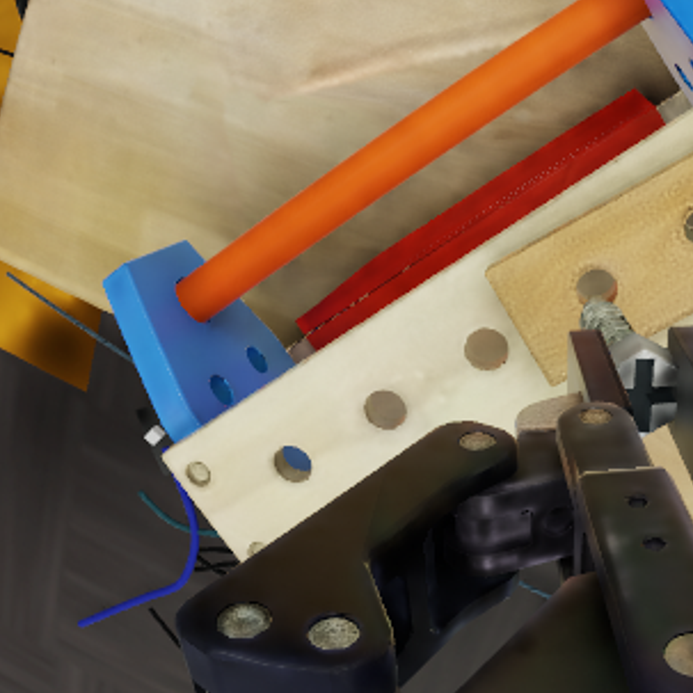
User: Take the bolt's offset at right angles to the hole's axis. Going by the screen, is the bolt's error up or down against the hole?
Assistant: The error is up on the screen.

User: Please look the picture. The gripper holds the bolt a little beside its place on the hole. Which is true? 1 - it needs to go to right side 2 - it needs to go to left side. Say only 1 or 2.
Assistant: 1

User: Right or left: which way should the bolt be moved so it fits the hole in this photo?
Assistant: right

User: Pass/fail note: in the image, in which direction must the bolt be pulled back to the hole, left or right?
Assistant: Right

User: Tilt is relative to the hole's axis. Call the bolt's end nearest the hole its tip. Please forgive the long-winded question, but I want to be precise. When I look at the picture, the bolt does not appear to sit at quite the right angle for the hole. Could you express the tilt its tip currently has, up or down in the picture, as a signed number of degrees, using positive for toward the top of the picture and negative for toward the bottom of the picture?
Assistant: +5°

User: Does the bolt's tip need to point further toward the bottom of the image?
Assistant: Yes

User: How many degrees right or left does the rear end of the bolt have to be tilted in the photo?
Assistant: 9° left.

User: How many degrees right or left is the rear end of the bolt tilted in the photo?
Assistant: 9° right.
